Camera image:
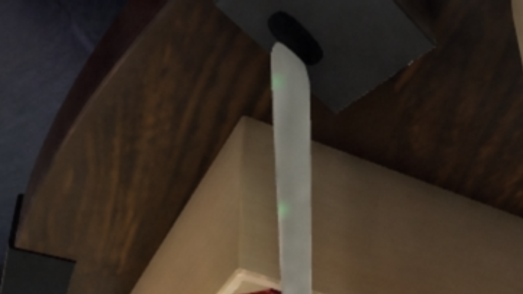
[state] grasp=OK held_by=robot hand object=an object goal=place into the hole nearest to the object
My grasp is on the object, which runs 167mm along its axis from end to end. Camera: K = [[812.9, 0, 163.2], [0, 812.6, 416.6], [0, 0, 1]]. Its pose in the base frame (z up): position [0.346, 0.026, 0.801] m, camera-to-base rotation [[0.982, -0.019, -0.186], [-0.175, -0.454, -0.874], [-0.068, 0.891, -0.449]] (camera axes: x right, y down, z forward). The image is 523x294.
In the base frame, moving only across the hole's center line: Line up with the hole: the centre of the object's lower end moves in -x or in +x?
+x
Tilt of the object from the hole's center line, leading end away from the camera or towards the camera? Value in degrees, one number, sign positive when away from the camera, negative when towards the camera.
-4
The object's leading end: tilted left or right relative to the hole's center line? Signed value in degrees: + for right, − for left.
-1
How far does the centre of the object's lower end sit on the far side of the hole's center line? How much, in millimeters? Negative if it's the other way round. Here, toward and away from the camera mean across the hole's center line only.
2.2
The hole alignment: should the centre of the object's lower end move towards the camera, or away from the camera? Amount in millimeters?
2.2 mm towards
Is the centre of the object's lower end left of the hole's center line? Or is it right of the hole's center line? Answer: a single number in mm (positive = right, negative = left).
-1.5
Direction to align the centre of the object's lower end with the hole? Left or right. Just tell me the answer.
right
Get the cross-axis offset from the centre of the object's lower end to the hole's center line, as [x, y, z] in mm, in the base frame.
[1.6, 2.2, 0.0]
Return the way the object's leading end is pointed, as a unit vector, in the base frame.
[-0.02, 0.07, -1.00]
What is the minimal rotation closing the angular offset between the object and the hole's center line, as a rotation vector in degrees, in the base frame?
[-4, -1, 0]
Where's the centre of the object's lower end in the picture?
[290, 56]
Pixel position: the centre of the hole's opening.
[295, 39]
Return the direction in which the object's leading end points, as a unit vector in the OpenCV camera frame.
[0.04, -0.92, 0.39]
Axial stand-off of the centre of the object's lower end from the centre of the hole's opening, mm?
3.6 mm
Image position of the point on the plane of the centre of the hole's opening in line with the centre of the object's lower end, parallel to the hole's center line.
[289, 46]
